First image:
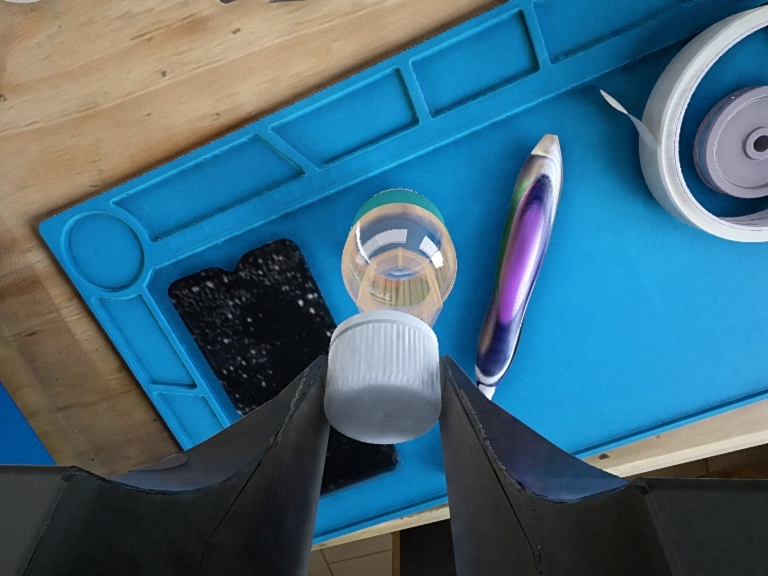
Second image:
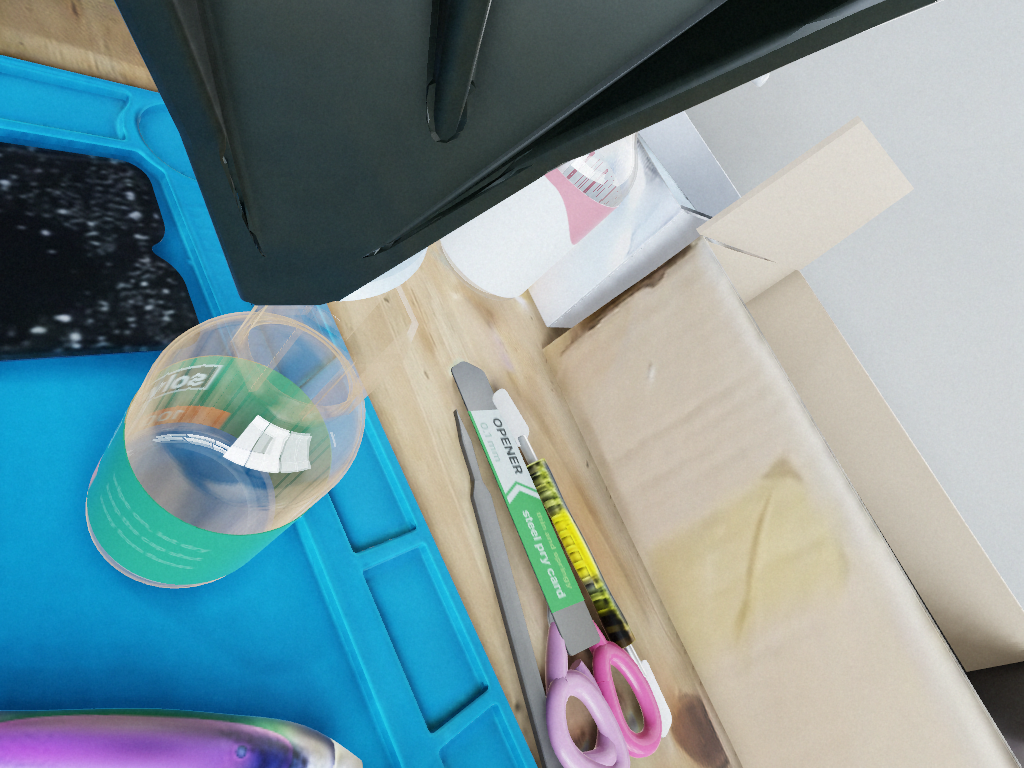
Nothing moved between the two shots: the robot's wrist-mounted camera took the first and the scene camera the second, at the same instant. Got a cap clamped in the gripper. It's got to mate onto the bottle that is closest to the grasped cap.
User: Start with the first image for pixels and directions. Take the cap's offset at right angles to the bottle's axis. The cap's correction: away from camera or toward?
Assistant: Toward the camera.

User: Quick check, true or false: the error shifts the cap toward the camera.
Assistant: False

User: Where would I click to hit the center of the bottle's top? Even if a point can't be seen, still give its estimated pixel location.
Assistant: (399, 305)

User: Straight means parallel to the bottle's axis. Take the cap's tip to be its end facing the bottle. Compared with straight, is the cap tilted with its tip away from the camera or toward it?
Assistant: It's tilted with its tip toward the camera.

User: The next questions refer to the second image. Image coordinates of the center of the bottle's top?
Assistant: (353, 301)

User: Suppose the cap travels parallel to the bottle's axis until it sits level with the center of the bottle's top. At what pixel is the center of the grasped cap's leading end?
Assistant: (301, 262)

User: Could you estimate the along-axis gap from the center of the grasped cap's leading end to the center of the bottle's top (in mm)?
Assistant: 9.8 mm

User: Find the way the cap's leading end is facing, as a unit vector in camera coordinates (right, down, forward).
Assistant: [-0.27, 0.55, 0.79]

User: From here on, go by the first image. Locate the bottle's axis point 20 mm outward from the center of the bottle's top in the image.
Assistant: (399, 332)

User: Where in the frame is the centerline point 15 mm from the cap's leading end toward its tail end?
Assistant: (382, 389)

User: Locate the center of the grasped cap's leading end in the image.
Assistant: (384, 346)

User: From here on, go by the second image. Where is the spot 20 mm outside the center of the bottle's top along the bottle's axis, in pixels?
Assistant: (415, 225)

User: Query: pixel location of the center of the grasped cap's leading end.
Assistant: (327, 224)

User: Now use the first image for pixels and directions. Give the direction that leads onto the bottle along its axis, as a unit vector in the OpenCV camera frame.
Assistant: [0.02, -0.34, 0.94]

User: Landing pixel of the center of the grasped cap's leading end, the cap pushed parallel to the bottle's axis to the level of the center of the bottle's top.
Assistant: (384, 333)

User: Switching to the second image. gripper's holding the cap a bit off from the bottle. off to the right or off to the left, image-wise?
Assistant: to the left

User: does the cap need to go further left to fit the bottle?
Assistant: no
